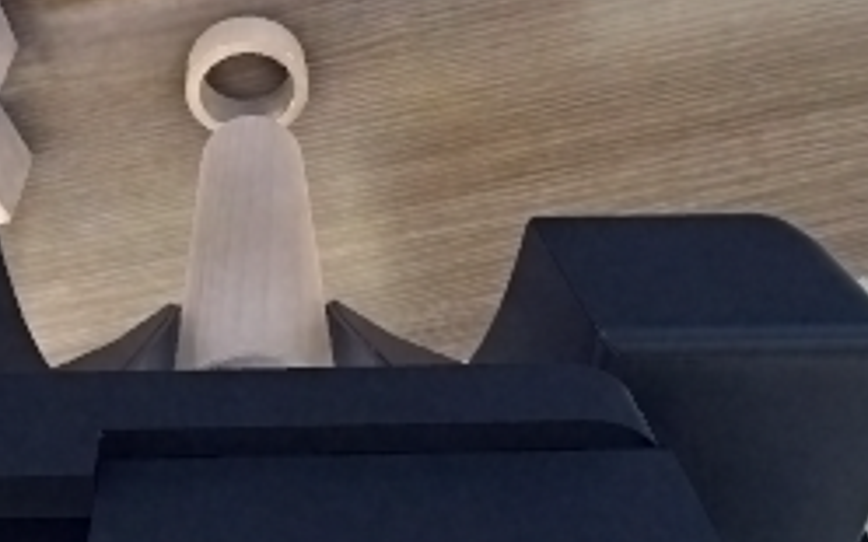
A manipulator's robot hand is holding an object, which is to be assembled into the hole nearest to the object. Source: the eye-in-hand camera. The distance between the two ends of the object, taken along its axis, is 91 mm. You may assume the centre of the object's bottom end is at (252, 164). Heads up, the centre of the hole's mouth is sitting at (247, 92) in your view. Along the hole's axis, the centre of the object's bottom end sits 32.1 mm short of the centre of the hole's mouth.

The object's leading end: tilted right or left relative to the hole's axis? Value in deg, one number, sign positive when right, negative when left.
1
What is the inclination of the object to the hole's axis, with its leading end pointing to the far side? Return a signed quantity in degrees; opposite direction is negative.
17
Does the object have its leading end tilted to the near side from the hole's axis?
No
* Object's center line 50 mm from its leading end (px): (253, 274)
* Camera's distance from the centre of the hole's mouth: 25.1 cm
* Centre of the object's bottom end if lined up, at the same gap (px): (250, 164)
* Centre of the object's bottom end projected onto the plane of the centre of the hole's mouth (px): (248, 92)
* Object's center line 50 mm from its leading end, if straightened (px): (259, 327)
